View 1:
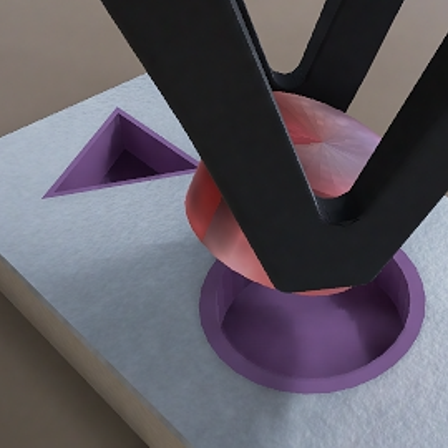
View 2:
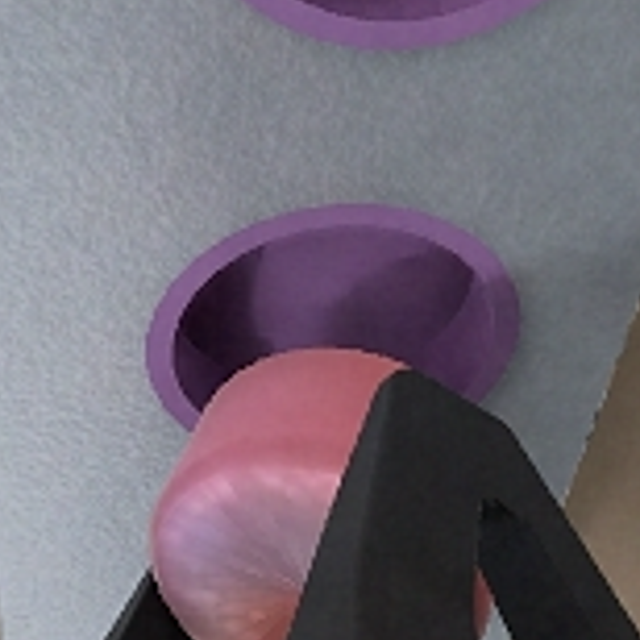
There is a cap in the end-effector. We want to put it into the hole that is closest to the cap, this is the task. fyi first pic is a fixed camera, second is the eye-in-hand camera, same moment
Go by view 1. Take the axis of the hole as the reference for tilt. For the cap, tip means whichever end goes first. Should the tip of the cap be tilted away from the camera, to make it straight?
Yes
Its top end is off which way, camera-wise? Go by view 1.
Away from the camera.
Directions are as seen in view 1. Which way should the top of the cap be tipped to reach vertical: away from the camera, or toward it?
toward
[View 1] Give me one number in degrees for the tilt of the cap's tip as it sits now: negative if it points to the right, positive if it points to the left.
+22°
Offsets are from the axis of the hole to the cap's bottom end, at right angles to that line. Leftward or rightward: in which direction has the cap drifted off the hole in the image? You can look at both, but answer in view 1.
Leftward
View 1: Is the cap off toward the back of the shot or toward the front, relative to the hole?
Toward the back
